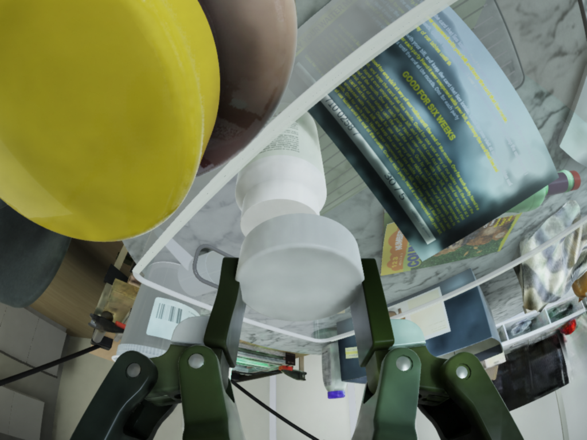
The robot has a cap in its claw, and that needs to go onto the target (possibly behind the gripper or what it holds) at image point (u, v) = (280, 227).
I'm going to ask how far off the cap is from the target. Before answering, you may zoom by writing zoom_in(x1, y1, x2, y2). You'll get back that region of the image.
zoom_in(140, 70, 440, 370)
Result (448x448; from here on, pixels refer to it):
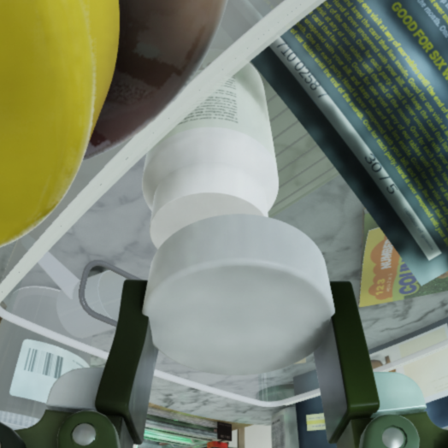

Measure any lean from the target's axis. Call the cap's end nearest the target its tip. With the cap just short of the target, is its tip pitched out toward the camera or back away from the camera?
Back away from the camera

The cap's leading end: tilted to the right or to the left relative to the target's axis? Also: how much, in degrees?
1 degree right

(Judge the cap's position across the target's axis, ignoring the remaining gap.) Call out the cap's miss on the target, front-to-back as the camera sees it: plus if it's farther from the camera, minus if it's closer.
-16.7 mm

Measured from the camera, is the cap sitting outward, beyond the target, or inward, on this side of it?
Inward
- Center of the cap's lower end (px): (238, 282)
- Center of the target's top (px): (209, 235)
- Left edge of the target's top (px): (149, 235)
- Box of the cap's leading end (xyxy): [150, 213, 326, 333]
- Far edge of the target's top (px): (210, 269)
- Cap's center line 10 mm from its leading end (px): (238, 312)
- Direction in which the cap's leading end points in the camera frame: [0.01, -0.64, 0.77]
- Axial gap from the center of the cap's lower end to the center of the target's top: 30.0 mm
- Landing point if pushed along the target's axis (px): (234, 200)
